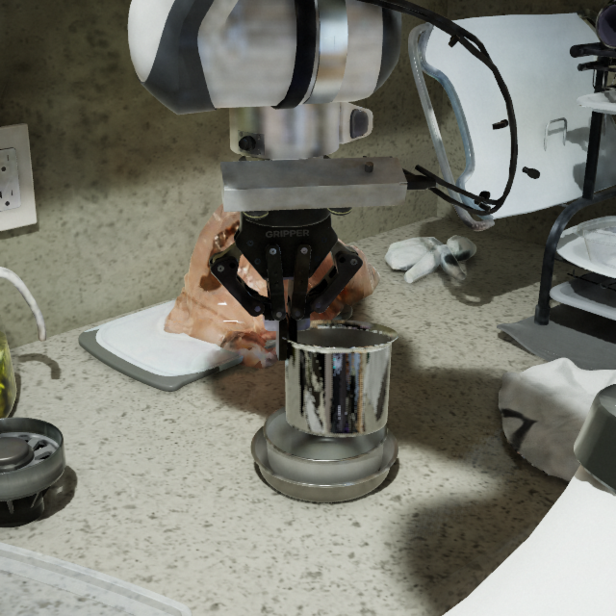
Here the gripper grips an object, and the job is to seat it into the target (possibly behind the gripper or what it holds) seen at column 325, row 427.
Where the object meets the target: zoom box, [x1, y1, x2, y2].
[200, 300, 450, 550]
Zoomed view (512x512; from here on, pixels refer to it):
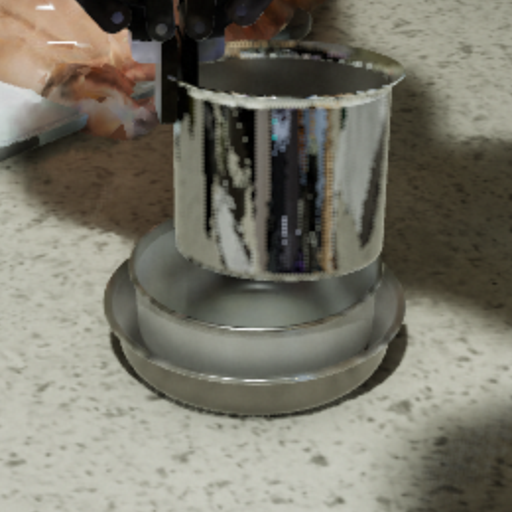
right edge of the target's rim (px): (377,263)
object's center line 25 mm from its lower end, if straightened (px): (279,197)
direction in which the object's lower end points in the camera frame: [-0.02, 0.98, 0.21]
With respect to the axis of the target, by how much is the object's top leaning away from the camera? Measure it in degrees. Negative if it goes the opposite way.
11
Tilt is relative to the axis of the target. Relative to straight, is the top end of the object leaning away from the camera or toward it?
It leans 11 degrees away from the camera.
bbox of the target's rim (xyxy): [135, 204, 377, 325]
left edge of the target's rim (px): (134,259)
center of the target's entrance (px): (255,261)
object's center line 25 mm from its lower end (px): (279,193)
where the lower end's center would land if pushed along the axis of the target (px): (278,268)
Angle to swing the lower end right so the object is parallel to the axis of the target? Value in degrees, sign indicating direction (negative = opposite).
0
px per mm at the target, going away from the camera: 1.1
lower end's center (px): (278,248)
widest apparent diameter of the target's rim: 243 px
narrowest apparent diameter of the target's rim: 121 px
